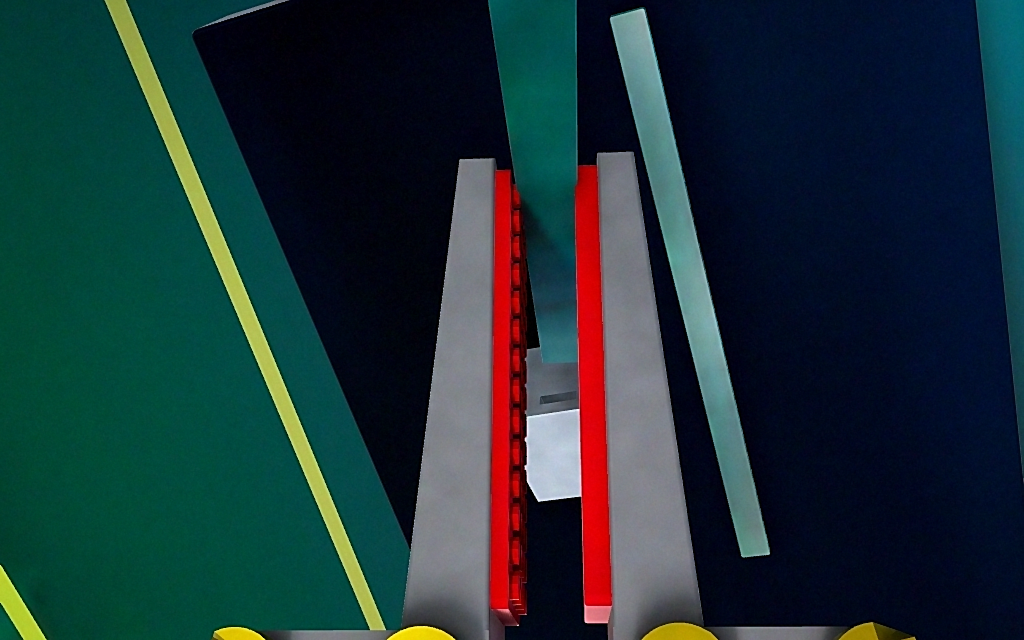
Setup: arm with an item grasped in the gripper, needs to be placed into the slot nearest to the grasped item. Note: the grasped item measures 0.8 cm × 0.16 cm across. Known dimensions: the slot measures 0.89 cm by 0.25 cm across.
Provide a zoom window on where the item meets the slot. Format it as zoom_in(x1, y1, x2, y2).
zoom_in(480, 290, 650, 460)
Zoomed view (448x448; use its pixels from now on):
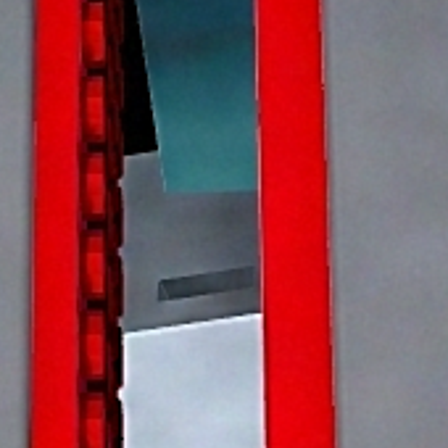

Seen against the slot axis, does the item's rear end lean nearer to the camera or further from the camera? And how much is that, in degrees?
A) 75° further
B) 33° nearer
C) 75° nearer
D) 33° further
B

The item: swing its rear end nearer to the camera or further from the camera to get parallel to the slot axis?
further

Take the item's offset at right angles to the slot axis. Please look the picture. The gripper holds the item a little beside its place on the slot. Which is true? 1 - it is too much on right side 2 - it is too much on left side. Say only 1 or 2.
1

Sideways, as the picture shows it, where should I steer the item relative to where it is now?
Further left

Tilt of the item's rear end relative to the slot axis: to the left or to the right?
right

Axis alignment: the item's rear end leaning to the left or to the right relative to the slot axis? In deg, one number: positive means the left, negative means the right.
-4

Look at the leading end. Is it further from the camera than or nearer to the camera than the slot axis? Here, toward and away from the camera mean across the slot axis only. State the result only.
nearer
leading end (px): (212, 182)
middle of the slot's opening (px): (205, 284)
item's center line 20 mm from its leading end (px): (207, 119)
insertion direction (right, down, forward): [0.33, 0.68, 0.65]
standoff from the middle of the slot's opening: 12.7 mm
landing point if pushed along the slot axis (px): (255, 277)
